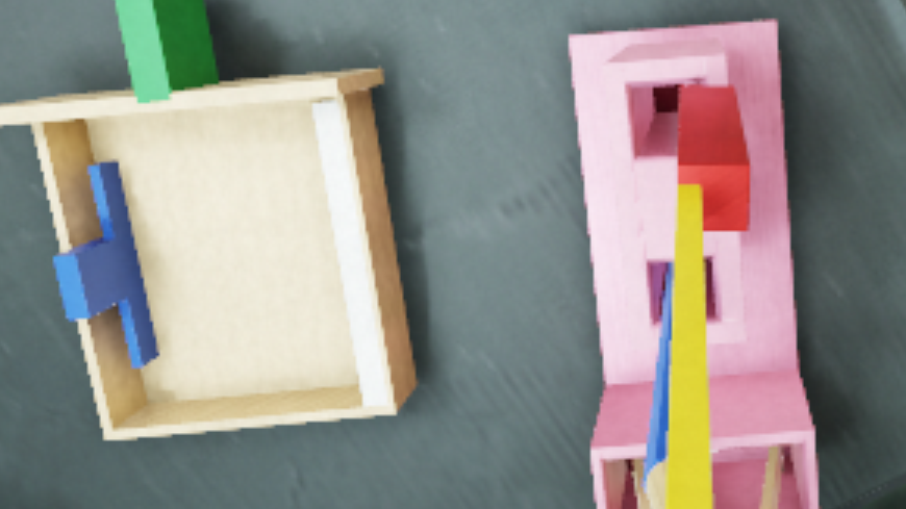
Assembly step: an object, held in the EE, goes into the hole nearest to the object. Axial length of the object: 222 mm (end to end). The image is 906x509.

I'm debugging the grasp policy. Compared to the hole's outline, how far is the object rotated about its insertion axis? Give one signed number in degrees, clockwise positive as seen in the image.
5°
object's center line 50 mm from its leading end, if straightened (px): [709, 143]
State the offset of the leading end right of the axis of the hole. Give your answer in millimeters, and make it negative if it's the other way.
10
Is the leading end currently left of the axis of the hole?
no
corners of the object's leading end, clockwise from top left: [679, 84], [735, 85], [733, 137], [679, 137]
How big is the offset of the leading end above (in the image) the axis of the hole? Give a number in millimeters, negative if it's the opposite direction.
3
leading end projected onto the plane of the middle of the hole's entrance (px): [707, 110]
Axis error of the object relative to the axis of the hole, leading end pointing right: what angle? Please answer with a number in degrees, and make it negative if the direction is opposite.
-1
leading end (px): [707, 111]
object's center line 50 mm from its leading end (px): [711, 180]
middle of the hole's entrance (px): [669, 120]
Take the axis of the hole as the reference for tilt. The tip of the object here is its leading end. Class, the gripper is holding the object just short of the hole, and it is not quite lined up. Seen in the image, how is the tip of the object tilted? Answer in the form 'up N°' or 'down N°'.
up 9°
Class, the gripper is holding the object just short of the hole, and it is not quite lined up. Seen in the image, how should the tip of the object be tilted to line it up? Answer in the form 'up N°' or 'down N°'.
down 9°
